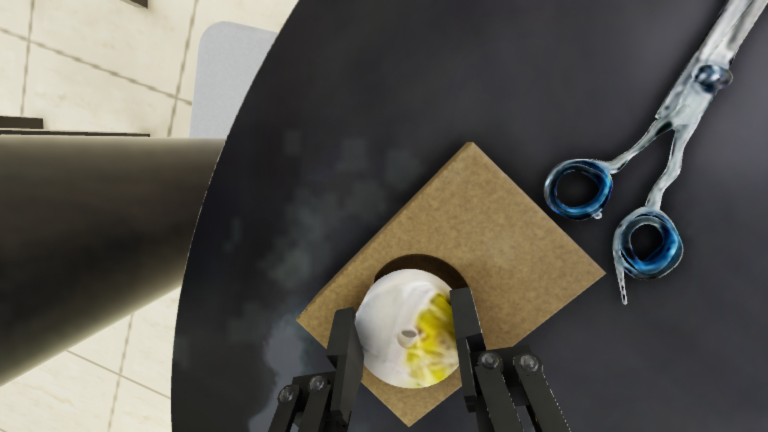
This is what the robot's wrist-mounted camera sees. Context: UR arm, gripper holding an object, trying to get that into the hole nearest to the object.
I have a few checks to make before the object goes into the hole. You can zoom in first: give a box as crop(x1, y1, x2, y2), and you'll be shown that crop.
crop(290, 200, 490, 400)
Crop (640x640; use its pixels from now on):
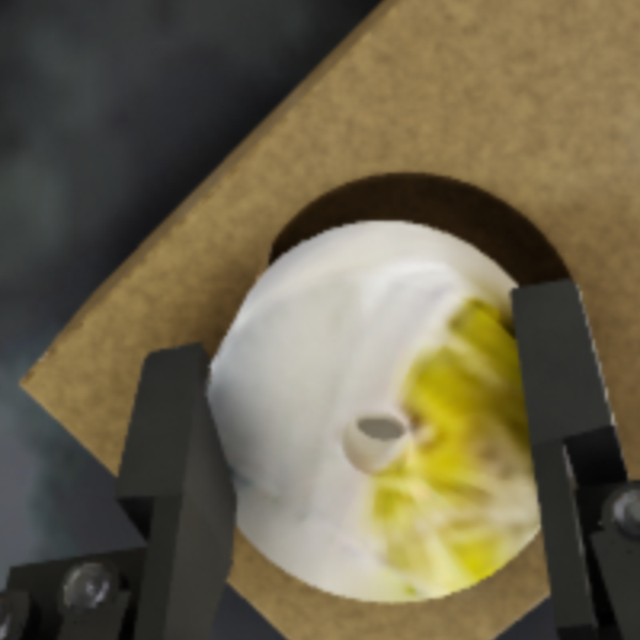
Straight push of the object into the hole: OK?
No. Shift the object 2.0 mm to the right and 5.7 mm toward the viewer. Then slide it straight in.
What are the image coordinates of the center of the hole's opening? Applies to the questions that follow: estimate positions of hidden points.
[413, 330]
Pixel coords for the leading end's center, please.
[391, 371]
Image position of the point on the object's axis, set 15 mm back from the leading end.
[380, 430]
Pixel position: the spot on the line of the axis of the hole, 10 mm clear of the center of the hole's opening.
[408, 366]
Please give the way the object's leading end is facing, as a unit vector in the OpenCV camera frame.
[0.16, -0.18, 0.97]
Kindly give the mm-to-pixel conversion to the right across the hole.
8.0
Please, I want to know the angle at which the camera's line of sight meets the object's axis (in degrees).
26°
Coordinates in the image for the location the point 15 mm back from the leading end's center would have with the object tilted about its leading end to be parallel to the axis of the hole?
[380, 433]
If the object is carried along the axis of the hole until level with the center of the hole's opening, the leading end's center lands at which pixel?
[391, 367]
